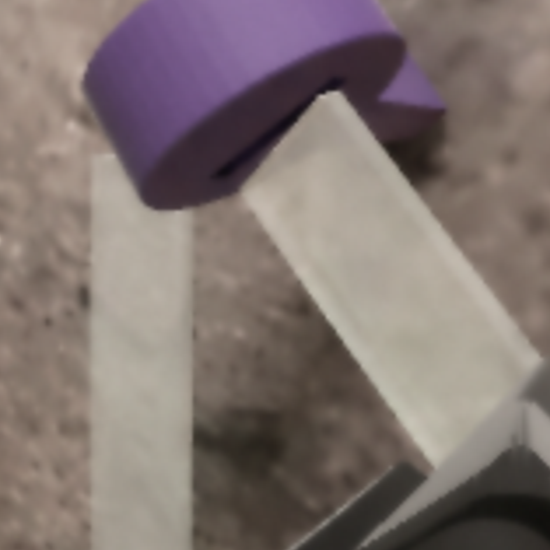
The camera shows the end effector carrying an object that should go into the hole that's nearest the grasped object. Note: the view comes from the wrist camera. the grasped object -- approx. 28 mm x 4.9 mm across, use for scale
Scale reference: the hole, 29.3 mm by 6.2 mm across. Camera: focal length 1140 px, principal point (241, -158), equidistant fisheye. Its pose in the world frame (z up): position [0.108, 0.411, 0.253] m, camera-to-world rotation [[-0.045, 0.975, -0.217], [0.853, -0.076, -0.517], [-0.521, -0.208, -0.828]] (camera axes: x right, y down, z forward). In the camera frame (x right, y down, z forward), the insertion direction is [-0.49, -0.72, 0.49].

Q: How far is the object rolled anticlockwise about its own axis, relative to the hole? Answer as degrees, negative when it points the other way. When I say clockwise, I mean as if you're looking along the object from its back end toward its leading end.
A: +18.4
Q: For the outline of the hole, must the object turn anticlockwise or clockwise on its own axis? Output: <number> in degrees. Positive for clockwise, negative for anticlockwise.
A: +18.4
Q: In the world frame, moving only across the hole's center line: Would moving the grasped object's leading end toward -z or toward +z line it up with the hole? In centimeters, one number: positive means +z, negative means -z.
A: 0.0
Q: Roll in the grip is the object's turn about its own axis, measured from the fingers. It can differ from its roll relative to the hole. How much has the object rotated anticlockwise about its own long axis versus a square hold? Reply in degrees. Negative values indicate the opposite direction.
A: +17.6
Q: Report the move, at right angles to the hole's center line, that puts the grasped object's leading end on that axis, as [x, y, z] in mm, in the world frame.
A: [0.0, 0.0, 0.2]
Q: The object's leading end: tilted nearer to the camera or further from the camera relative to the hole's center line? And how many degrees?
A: 1.3 deg further
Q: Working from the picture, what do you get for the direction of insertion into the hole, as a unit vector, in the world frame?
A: [-0.79, -0.62, 0.00]
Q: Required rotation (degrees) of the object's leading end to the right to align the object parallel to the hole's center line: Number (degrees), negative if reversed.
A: +3.1
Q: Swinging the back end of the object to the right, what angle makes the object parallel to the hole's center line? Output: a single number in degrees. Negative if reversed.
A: -3.1
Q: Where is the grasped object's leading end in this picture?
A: (286, 141)
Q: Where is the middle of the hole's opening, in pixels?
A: (278, 129)
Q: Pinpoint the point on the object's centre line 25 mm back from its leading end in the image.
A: (372, 260)
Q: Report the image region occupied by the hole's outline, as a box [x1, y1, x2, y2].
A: [208, 77, 349, 178]
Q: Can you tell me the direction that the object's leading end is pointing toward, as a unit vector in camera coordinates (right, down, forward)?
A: [-0.53, -0.68, 0.50]
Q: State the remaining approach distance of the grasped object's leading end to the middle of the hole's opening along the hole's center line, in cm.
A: 0.3 cm
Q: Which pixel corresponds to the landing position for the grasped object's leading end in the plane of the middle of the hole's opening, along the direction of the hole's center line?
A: (278, 129)
